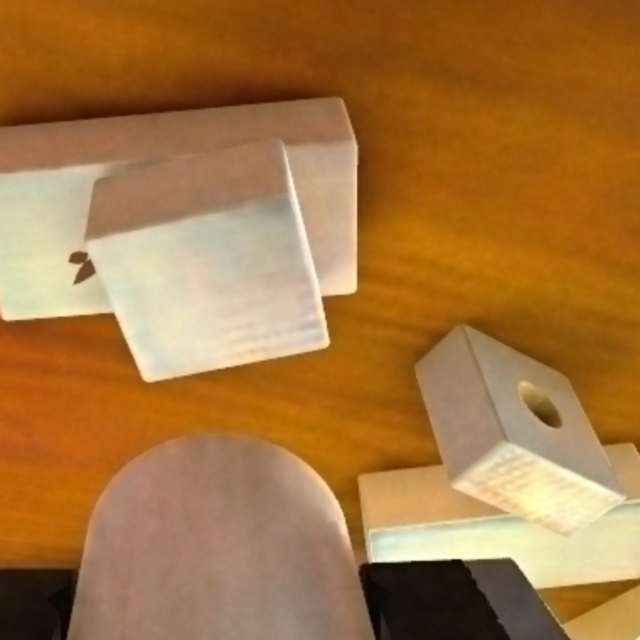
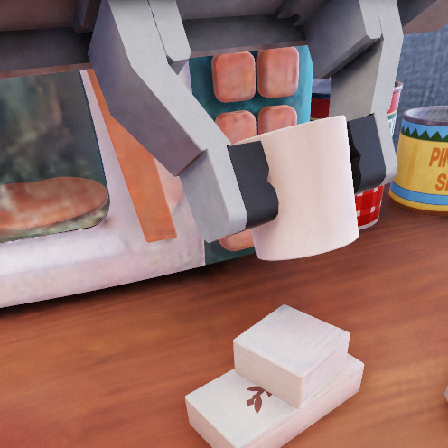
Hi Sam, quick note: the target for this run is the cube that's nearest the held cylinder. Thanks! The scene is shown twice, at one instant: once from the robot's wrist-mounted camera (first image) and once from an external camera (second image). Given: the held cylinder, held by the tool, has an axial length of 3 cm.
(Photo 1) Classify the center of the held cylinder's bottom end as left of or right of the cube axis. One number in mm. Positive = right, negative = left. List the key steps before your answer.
Leading end at [217, 547], cube at [212, 297]
Gap along the axis ≈ 35.6 mm
Pushed straight on, it lands at [210, 321]
Its miss has a component of 2.8 px left
Scale that way ≈ 6.86 px/mm
Offset = 2.8 / 6.86 = 0.4 mm
Answer: -0.4
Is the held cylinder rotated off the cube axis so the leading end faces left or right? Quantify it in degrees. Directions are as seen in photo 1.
0 degrees
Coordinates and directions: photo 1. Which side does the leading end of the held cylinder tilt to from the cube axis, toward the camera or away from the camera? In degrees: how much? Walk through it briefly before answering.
If it were straight, the held cylinder would be seen about 58° from end-on
It's seen about 39° from end-on
Its back end leans 58 - 39 = 19° toward the camera, so its leading end points away from the camera
Answer: 19 degrees away
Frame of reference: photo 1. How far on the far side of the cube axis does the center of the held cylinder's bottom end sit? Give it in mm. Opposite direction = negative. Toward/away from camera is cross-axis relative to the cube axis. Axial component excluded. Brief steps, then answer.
Photo 1: leading end at [217, 547], cube at [212, 297]
Photo 2: leading end at [306, 245], cube at [291, 336]
Let g be the gap along the axis, d the offset away from photo 1's camera, and s the offset to the right in photo 1
s ≈ -0.4 mm
In photo 1 it looks 27.4 mm out along the axis: 0.67 g + 0.74 d = 27.4
In photo 2 it looks 25.9 mm out along the axis: 0.79 g - 0.45 d + 0.41 s = 25.9
Solving: g = 35.7 mm, d = 4.7 mm
Answer: 4.7
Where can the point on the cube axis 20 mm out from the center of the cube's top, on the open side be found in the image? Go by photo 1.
[215, 407]
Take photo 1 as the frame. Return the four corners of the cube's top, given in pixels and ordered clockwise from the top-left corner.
[79, 240], [292, 193], [332, 349], [143, 386]
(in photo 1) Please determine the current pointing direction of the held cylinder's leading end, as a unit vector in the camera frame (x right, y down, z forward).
[0.01, -0.23, 0.97]
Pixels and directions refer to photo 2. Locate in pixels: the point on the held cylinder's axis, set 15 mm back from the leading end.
[297, 190]
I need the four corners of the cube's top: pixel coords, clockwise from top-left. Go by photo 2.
[231, 339], [283, 302], [352, 332], [301, 377]
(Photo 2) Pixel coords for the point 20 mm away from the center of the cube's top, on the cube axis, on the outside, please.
[294, 286]
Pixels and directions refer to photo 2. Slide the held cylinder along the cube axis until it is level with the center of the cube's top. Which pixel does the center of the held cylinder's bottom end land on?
[299, 343]
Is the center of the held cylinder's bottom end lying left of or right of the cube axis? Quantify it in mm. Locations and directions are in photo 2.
2.9 mm right
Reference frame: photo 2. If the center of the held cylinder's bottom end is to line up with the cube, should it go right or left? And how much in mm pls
2.9 mm left
